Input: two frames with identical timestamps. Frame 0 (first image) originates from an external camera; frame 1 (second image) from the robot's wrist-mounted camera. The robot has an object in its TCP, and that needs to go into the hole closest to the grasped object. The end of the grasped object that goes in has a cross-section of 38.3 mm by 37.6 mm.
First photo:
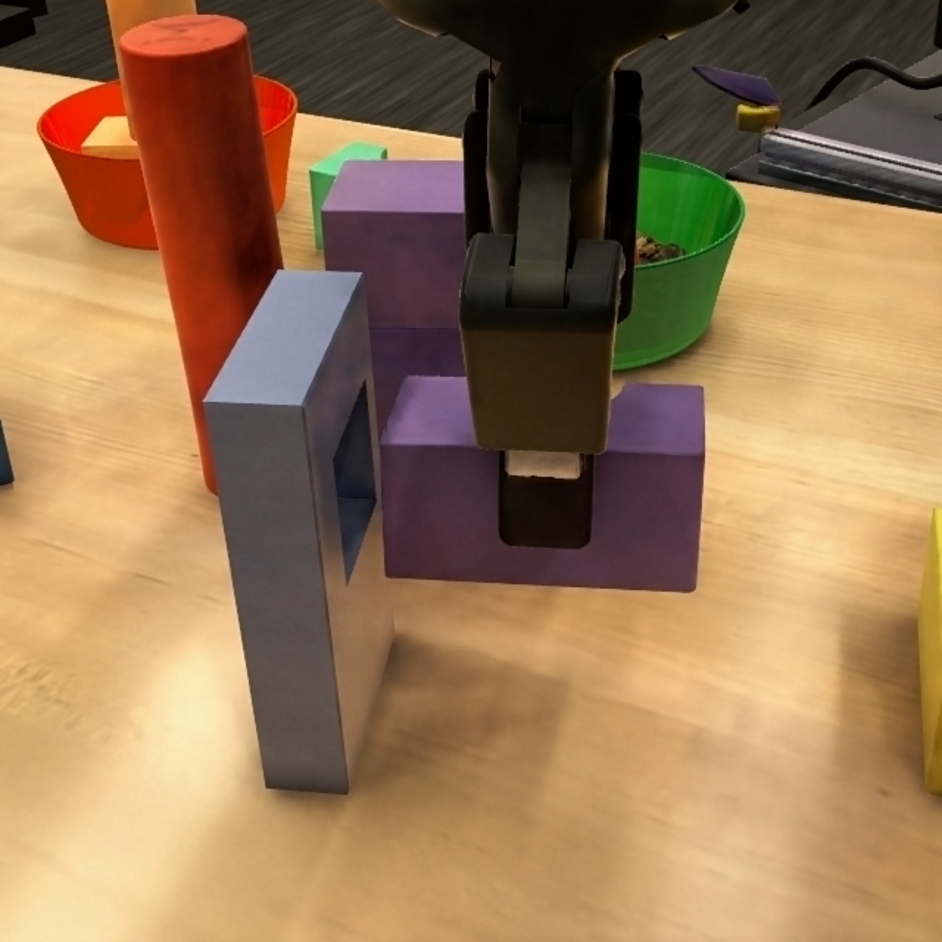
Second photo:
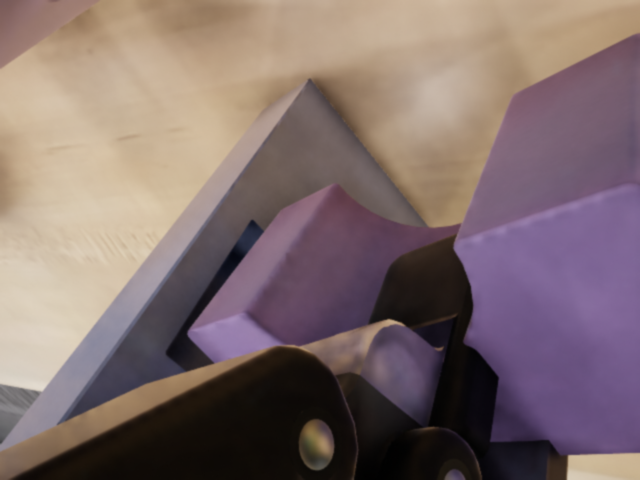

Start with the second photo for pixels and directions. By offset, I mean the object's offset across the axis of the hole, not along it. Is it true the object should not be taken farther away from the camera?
No
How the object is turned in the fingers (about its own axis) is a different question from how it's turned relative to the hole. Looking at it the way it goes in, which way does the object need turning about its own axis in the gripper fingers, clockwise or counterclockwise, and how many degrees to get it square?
5.4° counterclockwise
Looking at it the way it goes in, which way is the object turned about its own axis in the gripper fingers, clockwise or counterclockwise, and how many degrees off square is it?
5.4° clockwise
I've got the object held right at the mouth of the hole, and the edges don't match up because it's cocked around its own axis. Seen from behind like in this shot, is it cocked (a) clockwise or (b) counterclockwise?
a
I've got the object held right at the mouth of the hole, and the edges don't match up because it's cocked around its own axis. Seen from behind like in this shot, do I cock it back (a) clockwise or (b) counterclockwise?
b
